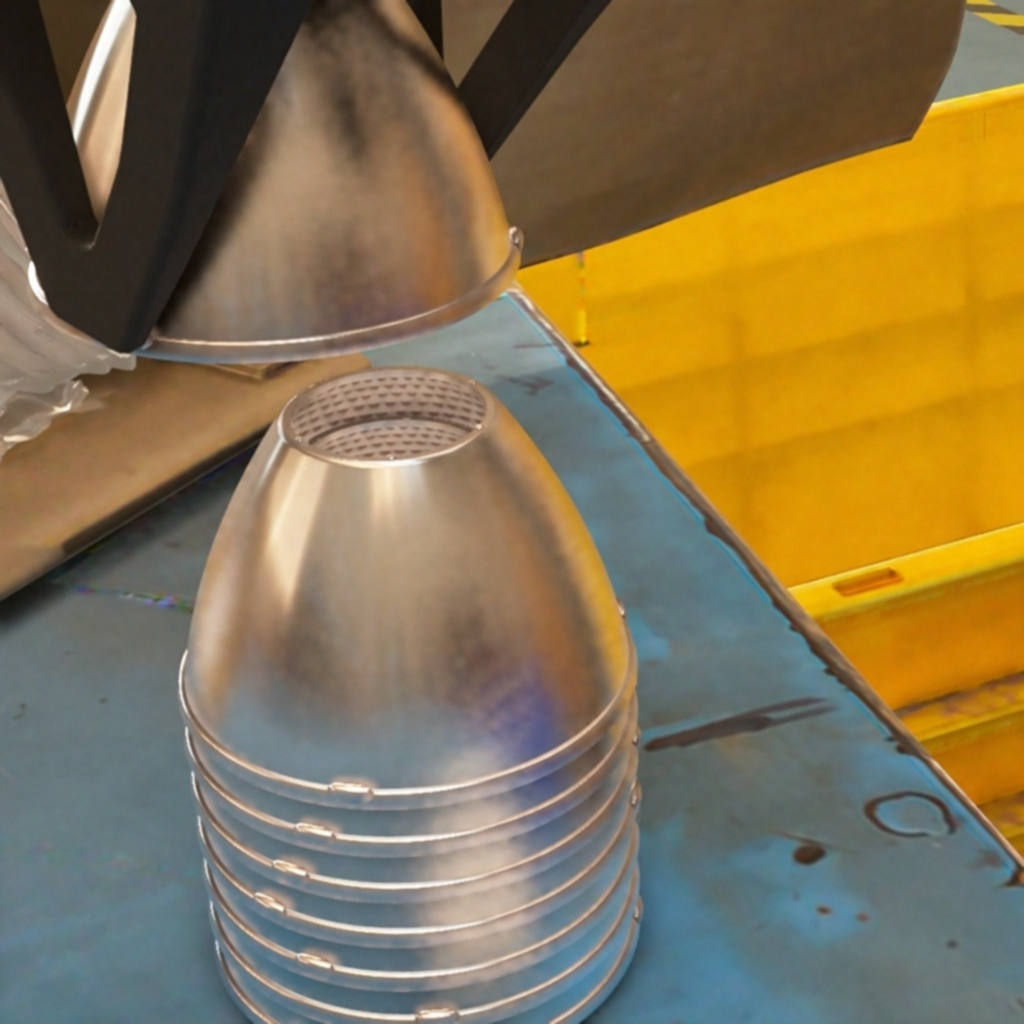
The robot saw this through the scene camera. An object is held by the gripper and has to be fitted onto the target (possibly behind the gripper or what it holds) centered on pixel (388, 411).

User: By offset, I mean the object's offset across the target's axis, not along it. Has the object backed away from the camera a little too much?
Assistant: Yes

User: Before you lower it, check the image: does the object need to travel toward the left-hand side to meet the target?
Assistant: No

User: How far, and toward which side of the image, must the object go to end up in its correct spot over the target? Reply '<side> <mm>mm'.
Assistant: right 14mm
